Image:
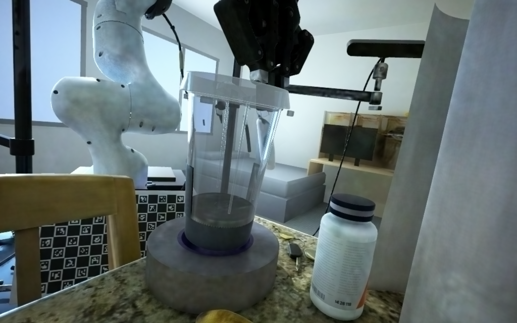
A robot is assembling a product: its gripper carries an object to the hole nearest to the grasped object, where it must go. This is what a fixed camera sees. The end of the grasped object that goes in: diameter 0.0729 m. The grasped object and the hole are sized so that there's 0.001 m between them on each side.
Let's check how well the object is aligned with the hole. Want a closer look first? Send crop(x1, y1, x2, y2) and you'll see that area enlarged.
crop(80, 70, 330, 320)
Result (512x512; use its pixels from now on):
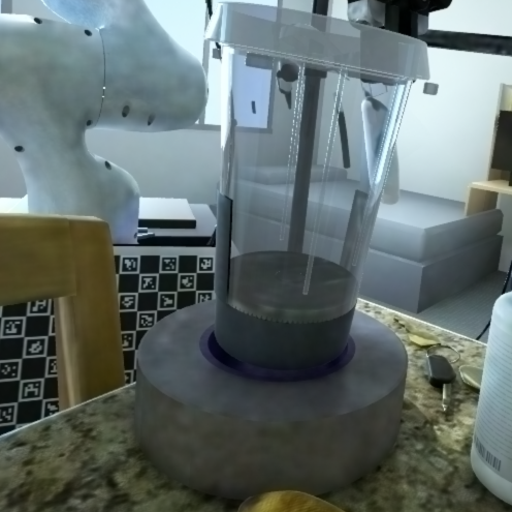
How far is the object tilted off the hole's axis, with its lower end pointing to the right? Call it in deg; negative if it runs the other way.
-2.3
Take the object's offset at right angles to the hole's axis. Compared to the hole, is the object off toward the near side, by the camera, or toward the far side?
Toward the near side, 2.9 mm.
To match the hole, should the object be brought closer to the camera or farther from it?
Farther
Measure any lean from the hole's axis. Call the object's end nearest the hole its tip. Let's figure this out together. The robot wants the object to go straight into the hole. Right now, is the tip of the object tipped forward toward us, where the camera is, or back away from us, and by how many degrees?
Back away from us, 5.2 degrees.
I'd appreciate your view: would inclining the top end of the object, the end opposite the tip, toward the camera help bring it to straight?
No
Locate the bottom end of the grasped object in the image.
[282, 332]
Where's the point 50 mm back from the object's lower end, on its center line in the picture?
[294, 245]
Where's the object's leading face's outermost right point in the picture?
[346, 338]
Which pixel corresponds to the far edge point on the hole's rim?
[282, 313]
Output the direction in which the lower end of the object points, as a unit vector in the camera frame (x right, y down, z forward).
[-0.16, 0.96, 0.22]
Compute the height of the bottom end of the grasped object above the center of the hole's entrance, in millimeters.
6.2 mm
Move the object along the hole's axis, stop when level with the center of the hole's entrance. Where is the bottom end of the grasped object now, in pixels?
[281, 343]
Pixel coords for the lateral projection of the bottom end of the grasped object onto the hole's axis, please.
[280, 330]
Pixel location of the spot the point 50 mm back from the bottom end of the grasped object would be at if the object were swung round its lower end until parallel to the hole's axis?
[290, 242]
